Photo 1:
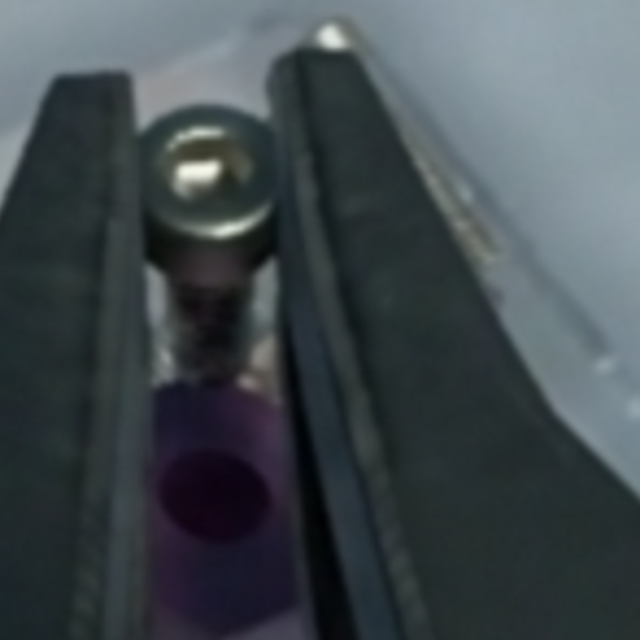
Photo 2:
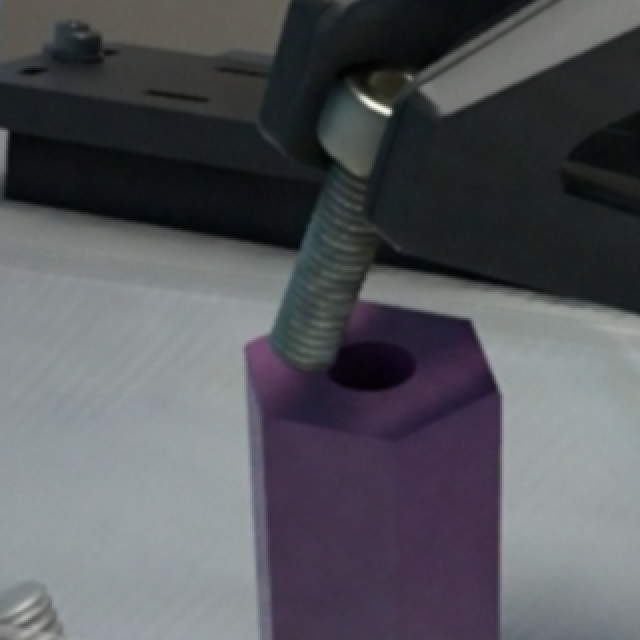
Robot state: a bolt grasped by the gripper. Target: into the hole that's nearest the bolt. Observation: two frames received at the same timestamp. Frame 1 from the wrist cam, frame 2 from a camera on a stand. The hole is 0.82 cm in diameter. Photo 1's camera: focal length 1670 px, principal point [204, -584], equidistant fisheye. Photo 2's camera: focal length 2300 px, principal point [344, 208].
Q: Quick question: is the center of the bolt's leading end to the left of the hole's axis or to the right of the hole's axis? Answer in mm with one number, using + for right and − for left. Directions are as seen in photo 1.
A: -3.9
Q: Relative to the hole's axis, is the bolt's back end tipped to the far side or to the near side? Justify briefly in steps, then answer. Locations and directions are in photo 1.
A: Leading end at [211, 356]
20 mm back along its center line: [208, 225]
If it were straight, that would be at [279, 169]
The difference has a component of 64.1 px to the near side
At about 10.81 px/mm, that's 64.1 / 10.81 = 5.9 mm
Its back end leans asin(5.9 / 20) = 17° that way, so its leading end points to the far side
Answer: Near side
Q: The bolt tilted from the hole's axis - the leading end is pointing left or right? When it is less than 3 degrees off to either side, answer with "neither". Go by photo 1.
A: Right
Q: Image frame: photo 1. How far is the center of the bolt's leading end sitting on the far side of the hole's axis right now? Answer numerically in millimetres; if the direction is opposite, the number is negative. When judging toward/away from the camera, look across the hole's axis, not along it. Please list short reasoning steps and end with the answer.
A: Photo 1: leading end at [211, 356], hole at [215, 495]
Photo 2: leading end at [299, 355], hole at [370, 366]
Let g be the gap along the axis, d the offset away from photo 1's camera, and s the offset to the right in photo 1
s ≈ -3.9 mm
In photo 1 it looks 9.5 mm out along the axis: 0.59 g + 0.81 d + 0.02 s = 9.5
In photo 2 it looks 1.1 mm out along the axis: 0.84 g - 0.19 d + 0.51 s = 1.1
Solving: g = 5.5 mm, d = 7.9 mm
Answer: 7.9
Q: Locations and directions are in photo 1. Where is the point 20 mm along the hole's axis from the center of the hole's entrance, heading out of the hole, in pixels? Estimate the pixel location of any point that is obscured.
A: [286, 326]
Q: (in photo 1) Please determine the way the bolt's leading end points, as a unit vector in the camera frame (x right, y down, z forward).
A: [0.01, 0.84, 0.55]
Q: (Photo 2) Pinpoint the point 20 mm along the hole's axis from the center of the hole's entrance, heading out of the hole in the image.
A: [365, 167]
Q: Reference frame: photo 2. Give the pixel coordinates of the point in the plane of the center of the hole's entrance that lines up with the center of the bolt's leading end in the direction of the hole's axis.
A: [301, 408]
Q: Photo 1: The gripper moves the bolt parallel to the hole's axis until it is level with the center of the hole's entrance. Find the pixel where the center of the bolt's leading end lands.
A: [194, 399]
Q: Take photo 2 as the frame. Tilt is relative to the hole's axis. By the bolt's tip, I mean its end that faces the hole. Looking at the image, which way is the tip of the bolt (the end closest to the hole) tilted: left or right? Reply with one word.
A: left
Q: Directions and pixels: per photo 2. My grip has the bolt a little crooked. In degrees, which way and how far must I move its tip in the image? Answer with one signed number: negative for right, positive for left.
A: -19°
